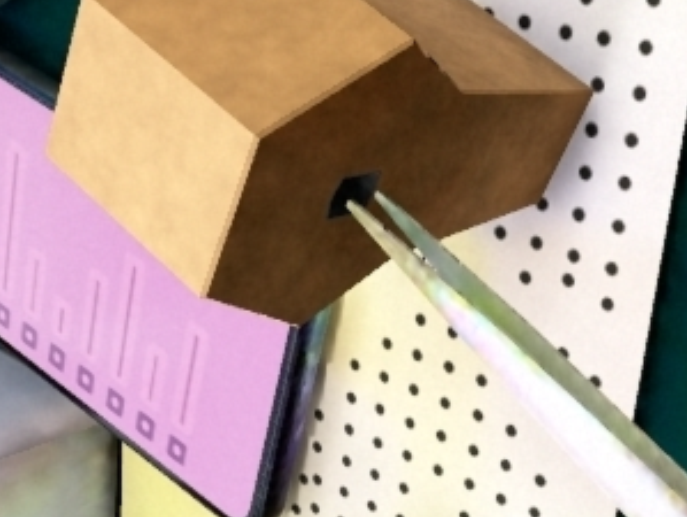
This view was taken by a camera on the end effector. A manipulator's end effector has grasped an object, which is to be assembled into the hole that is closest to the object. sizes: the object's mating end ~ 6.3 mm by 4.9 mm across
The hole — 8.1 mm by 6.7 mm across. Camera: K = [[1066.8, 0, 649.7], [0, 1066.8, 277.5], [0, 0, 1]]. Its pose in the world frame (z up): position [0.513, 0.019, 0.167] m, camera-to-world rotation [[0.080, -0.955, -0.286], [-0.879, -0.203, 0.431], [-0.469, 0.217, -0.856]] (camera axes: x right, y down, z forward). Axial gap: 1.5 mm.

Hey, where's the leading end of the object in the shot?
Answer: [362, 197]
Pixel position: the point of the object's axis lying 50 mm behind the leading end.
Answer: [618, 458]
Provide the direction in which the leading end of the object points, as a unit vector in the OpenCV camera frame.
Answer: [-0.71, -0.69, 0.17]
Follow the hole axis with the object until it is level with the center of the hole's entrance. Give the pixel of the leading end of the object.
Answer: [355, 191]
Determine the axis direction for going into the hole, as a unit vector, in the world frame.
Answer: [0.43, 0.90, 0.00]
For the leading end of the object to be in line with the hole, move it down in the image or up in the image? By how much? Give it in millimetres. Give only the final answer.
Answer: down, 0.6 mm
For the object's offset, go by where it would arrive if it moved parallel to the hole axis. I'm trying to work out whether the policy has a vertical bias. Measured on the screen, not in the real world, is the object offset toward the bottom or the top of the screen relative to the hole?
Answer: Top
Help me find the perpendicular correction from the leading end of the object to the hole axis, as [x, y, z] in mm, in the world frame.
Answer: [-0.6, 0.3, 0.1]
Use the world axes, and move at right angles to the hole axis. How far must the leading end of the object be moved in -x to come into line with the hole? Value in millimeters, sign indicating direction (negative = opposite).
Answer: 0.6
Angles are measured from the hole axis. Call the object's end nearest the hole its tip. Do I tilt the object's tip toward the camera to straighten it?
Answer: No.
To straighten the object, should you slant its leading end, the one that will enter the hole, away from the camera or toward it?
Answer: away
